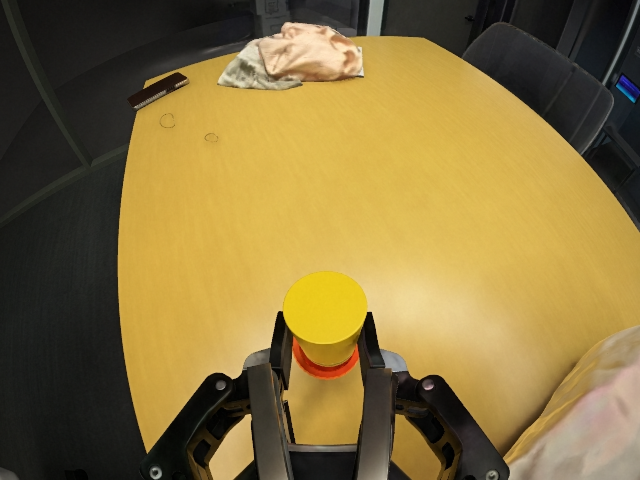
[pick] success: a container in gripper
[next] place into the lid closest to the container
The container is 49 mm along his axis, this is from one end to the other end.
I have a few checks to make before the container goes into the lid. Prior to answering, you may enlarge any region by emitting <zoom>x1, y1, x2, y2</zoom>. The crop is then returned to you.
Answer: <zoom>270, 280, 390, 400</zoom>
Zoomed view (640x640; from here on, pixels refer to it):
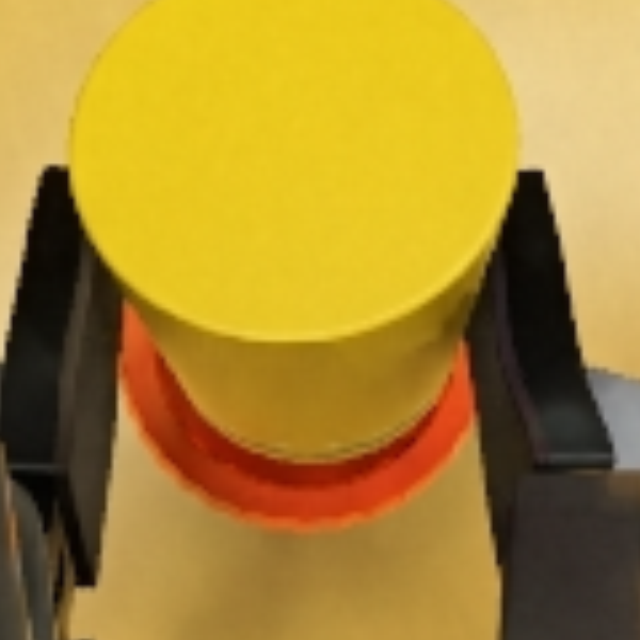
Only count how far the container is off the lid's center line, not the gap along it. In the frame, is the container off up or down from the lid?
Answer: down
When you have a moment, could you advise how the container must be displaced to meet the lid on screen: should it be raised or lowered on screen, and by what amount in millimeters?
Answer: Raised, 1.5 mm
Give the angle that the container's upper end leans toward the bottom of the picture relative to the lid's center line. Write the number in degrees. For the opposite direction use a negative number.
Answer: -10.9
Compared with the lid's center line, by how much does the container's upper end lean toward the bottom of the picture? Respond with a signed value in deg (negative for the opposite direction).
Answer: -10.9
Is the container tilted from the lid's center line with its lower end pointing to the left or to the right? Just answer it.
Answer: Right
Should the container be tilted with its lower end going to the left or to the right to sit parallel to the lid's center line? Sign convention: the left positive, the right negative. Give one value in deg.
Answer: +4.9
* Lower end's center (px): [315, 329]
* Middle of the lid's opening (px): [305, 340]
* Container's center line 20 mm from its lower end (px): [307, 261]
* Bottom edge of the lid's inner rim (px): [306, 488]
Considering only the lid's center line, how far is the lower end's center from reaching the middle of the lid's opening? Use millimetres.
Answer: Can't tell exactly when looking along the axis: about 3 to 24 mm. A side view would settle it.
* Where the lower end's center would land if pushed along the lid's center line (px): [309, 352]
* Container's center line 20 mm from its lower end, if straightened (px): [323, 294]
